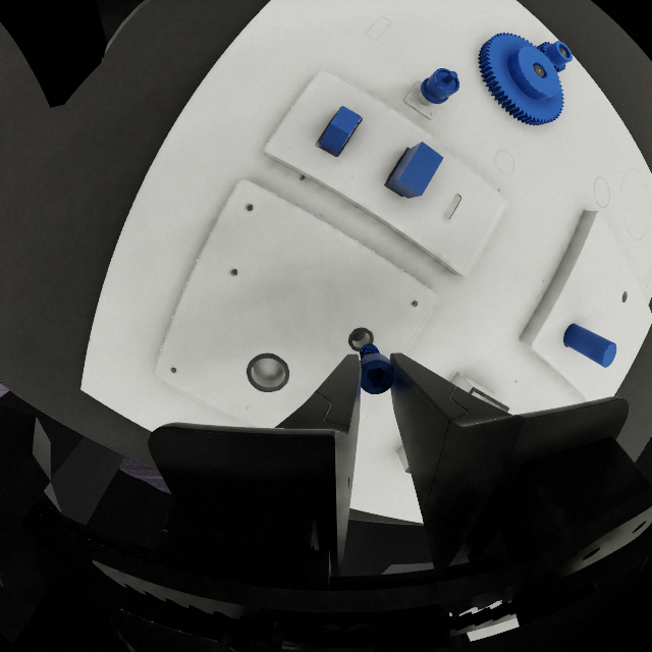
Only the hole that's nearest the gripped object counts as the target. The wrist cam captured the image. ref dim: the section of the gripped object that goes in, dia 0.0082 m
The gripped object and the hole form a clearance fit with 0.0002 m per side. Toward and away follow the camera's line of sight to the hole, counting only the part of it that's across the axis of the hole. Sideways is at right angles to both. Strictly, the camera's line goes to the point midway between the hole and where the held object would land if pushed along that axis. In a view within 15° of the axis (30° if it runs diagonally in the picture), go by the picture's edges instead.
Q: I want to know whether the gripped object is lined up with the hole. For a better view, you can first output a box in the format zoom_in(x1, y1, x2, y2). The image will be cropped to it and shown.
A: zoom_in(300, 290, 410, 400)
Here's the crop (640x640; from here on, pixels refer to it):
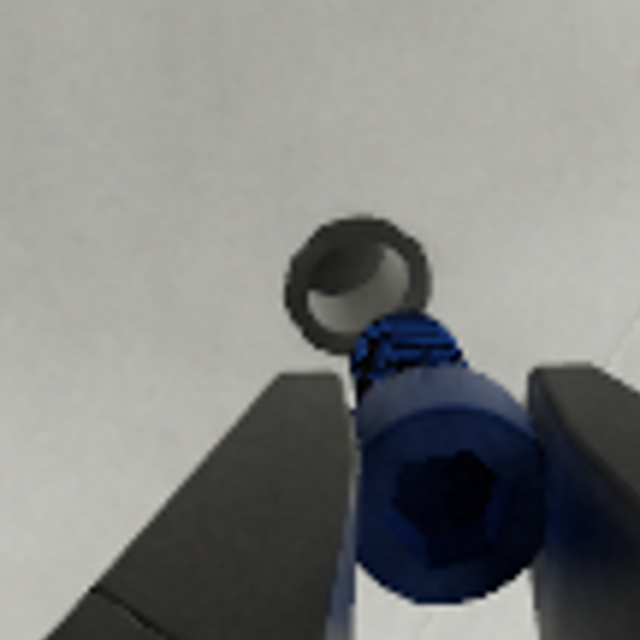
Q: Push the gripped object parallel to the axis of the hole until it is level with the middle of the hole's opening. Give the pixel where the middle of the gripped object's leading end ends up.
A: [347, 263]
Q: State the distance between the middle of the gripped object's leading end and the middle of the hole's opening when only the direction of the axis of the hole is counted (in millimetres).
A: 21.1 mm
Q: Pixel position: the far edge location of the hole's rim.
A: [382, 330]
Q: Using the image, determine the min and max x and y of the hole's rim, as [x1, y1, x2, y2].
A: [307, 239, 409, 337]
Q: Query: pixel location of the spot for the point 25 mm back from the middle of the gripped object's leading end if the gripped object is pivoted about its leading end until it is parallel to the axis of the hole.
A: [495, 520]
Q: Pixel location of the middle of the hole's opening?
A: [358, 289]
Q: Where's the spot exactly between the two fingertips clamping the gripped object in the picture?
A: [411, 447]
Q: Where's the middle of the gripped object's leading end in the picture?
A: [404, 361]
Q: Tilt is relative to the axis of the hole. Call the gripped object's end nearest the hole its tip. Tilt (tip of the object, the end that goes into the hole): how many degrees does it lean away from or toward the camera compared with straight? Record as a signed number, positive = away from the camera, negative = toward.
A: 8.8°
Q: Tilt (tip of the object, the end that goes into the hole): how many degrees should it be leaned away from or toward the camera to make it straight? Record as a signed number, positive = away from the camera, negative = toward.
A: -8.8°
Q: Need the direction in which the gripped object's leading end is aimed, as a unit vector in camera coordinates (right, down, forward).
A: [0.04, -0.22, 0.98]
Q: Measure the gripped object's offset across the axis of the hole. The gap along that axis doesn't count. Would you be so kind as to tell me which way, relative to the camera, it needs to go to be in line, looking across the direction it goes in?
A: Away from the camera
